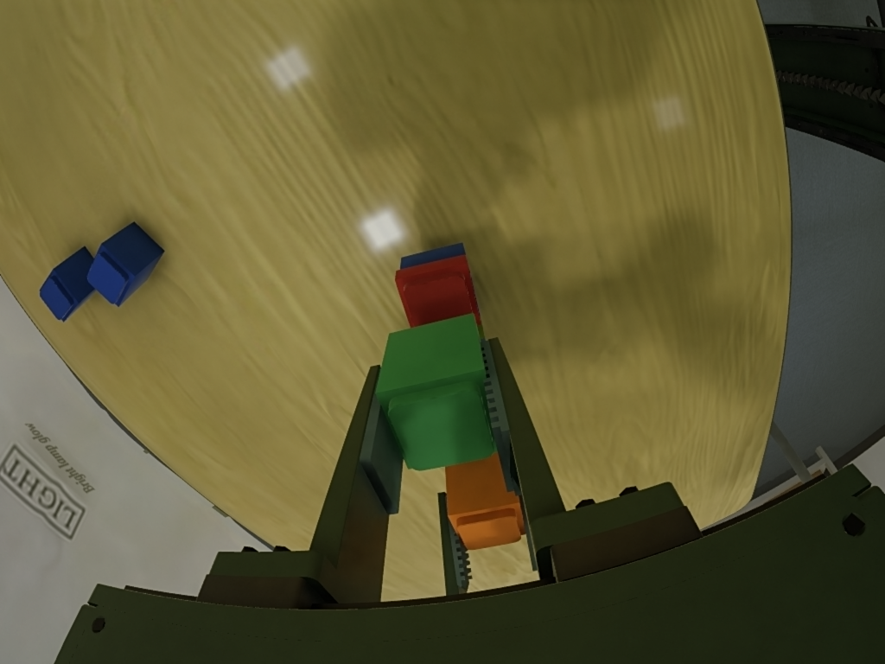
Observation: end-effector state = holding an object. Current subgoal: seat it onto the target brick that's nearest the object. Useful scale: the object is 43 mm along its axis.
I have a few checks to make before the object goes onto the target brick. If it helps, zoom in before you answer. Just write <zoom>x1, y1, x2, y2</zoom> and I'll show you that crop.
<zoom>300, 200, 550, 450</zoom>
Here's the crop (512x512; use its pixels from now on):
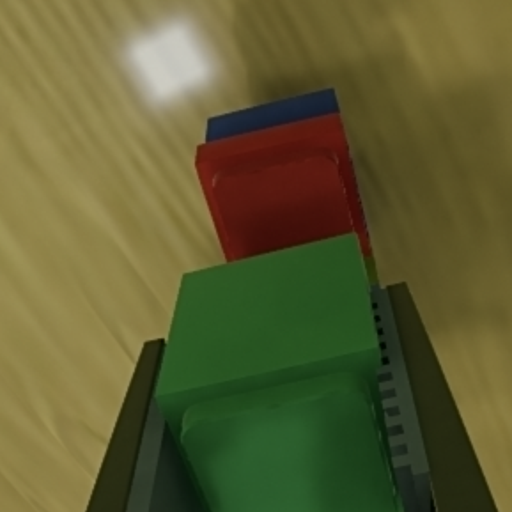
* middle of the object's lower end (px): (290, 328)
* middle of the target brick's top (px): (286, 222)
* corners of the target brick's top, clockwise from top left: (207, 182), (336, 152), (361, 261), (241, 287)
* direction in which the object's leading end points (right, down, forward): [-0.01, -0.44, 0.90]
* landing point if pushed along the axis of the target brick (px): (285, 242)
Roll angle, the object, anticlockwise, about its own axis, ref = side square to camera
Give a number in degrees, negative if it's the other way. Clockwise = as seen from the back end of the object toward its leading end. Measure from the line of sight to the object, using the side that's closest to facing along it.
14
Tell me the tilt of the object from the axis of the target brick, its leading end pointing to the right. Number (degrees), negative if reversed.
1
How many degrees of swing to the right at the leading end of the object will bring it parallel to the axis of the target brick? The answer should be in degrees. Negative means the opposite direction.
-1
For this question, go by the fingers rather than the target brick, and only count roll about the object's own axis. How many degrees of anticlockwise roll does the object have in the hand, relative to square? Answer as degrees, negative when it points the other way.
0
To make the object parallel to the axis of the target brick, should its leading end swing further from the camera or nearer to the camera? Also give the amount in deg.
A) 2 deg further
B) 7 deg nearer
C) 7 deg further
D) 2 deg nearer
B
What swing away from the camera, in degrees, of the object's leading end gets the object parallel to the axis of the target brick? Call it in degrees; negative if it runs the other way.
-7
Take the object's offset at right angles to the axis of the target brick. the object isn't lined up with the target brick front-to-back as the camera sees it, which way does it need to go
forward, toward the camera
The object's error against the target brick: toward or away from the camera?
Away
